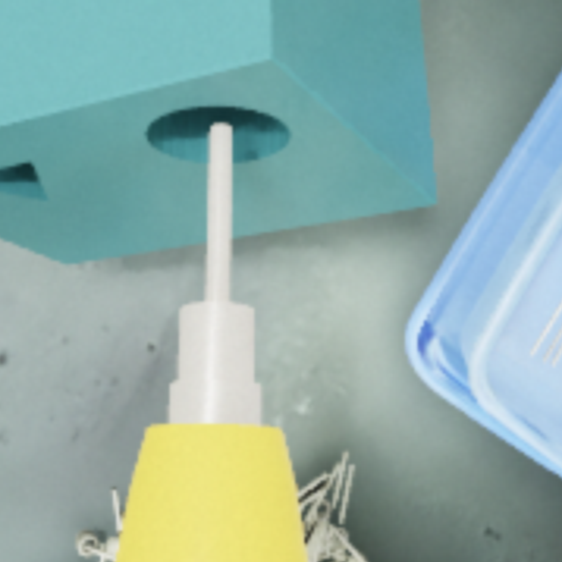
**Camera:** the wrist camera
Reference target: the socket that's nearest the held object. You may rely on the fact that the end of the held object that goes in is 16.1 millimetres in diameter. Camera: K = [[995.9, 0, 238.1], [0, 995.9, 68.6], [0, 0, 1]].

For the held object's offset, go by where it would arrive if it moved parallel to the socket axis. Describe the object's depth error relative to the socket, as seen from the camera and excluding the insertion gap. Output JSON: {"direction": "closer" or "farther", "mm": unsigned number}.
{"direction": "closer", "mm": 7.9}
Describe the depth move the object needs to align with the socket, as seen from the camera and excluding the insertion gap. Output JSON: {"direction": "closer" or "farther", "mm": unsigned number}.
{"direction": "farther", "mm": 7.9}
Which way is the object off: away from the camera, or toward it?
toward
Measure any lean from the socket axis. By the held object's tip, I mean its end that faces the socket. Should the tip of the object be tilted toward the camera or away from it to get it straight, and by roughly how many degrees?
Away from the camera, 3°
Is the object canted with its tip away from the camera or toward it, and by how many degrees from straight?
Tip toward the camera, 3°
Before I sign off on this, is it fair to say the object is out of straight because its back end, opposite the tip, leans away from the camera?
Yes
